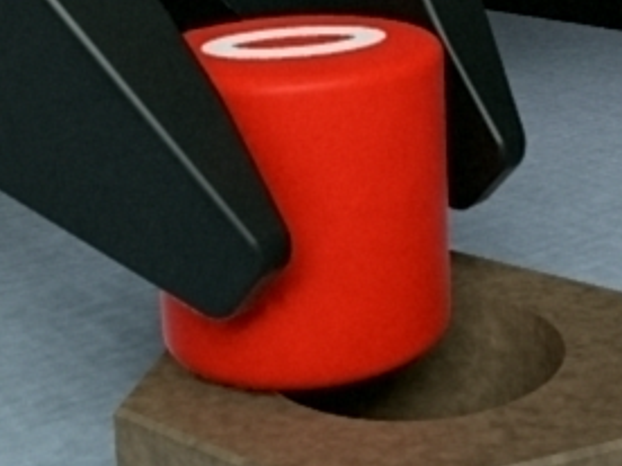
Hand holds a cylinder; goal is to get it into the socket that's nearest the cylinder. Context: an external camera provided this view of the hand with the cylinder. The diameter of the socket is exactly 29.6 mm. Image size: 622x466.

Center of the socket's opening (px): x=412, y=348
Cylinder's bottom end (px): x=309, y=326
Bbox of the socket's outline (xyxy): [259, 291, 564, 421]
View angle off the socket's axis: 66°
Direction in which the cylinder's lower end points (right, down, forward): [0.02, 0.98, 0.20]
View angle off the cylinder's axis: 65°
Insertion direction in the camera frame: [0.02, 0.99, 0.16]
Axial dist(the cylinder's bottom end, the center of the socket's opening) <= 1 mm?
Yes
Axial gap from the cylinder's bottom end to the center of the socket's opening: 0.9 mm
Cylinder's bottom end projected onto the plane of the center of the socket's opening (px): x=310, y=335
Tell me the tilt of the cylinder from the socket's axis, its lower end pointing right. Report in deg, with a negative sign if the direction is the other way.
+1
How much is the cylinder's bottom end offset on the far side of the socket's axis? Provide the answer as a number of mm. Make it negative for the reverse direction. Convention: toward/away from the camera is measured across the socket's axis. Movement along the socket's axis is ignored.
+4.7
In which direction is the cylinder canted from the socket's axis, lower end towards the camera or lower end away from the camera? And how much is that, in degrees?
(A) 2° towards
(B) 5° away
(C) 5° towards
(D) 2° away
D
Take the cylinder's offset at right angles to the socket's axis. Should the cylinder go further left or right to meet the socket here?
right
